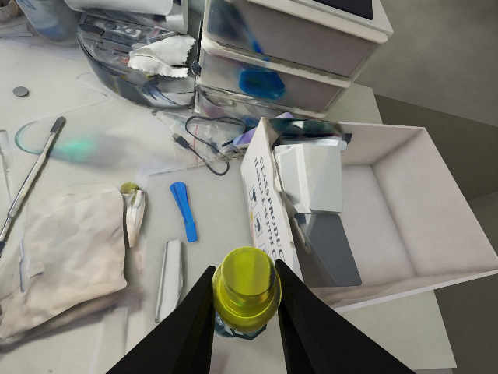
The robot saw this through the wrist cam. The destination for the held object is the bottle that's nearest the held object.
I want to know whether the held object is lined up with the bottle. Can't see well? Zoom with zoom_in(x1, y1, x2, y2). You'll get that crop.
zoom_in(160, 194, 340, 374)
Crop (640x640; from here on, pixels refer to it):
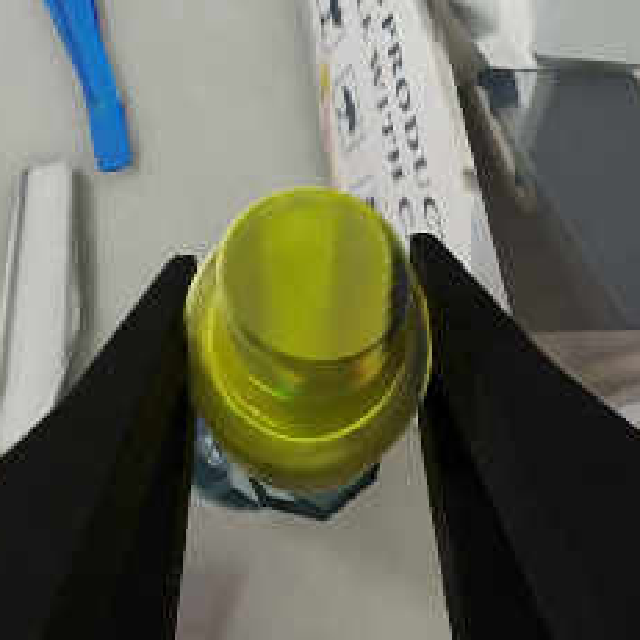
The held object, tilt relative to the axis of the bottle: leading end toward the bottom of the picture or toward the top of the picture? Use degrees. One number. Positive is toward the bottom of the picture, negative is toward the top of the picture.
9
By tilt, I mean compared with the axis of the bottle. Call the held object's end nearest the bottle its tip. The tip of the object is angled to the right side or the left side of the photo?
It is angled to the right side.
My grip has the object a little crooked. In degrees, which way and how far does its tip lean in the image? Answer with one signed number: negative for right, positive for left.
-13°
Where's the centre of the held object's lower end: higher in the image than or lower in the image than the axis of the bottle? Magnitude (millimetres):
higher, 7.5 mm
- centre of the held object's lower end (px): (302, 367)
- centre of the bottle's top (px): (312, 425)
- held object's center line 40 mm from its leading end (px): (311, 297)
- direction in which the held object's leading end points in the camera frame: [-0.03, 0.56, 0.83]
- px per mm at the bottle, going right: 6.7
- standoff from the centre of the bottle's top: 10.8 mm
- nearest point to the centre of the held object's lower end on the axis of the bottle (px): (333, 430)
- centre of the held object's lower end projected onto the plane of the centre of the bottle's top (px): (283, 367)
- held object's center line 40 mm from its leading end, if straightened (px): (411, 369)
